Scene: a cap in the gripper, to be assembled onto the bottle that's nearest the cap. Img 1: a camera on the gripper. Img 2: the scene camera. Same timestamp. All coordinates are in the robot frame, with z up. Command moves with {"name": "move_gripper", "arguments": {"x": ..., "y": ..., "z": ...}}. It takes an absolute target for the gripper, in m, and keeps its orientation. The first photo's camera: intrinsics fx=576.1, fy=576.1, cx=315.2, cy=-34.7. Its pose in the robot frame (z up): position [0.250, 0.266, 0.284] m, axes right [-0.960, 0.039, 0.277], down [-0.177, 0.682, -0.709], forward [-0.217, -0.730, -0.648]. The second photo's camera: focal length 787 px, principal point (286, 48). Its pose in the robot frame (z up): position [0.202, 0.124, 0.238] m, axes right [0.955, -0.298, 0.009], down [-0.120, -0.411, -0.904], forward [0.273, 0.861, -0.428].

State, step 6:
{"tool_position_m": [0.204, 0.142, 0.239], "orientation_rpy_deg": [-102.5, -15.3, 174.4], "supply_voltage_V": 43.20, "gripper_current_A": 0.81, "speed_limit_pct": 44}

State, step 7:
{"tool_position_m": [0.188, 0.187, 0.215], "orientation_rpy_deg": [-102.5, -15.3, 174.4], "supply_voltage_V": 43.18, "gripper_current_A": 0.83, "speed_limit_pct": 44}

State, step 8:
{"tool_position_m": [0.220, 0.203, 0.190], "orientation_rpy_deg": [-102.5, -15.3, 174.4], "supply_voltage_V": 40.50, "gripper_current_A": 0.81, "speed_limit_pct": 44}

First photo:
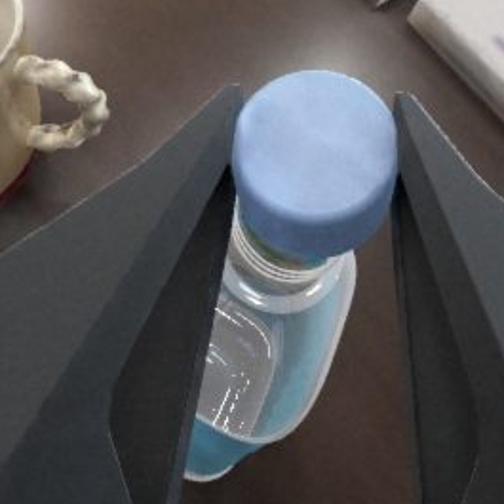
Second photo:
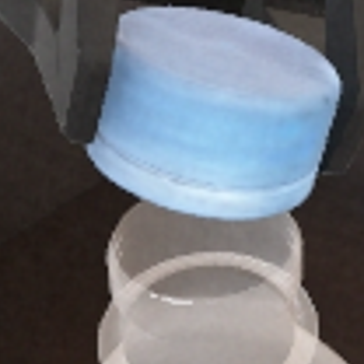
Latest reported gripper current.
0.81 A
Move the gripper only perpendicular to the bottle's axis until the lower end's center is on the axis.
{"name": "move_gripper", "arguments": {"x": 0.220, "y": 0.202, "z": 0.190}}
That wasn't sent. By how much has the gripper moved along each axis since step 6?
[0.016, 0.061, -0.049]
